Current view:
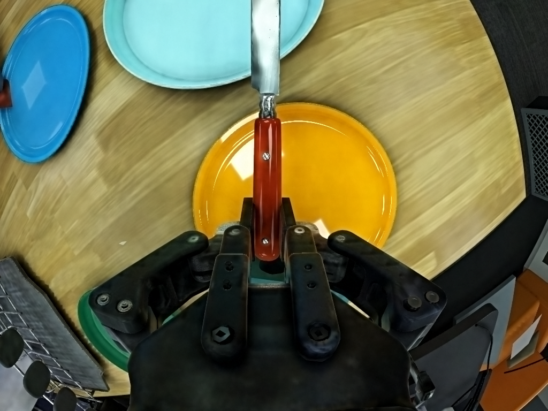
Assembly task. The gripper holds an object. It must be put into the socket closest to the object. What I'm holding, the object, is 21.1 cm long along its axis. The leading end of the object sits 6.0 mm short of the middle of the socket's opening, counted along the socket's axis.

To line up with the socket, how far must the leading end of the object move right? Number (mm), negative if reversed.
3.9
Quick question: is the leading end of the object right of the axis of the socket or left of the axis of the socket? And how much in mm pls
3.9 mm left
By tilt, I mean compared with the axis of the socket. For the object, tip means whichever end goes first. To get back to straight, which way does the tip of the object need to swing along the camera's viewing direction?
Away from the camera
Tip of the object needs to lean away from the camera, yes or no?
Yes
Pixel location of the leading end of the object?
(267, 259)
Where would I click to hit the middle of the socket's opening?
(273, 265)
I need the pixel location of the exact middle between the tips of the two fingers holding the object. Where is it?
(267, 211)
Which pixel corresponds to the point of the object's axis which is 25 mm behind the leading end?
(267, 224)
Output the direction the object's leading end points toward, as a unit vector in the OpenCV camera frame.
[-0.01, 0.94, 0.35]
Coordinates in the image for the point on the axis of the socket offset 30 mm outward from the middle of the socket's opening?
(273, 231)
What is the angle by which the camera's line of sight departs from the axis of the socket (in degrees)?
39.9
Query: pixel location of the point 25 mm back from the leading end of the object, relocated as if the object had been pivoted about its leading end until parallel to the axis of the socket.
(266, 230)
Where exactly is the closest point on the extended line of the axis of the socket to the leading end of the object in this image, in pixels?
(273, 259)
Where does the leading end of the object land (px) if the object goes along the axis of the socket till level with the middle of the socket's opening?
(267, 265)
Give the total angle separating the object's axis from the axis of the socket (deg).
15.7
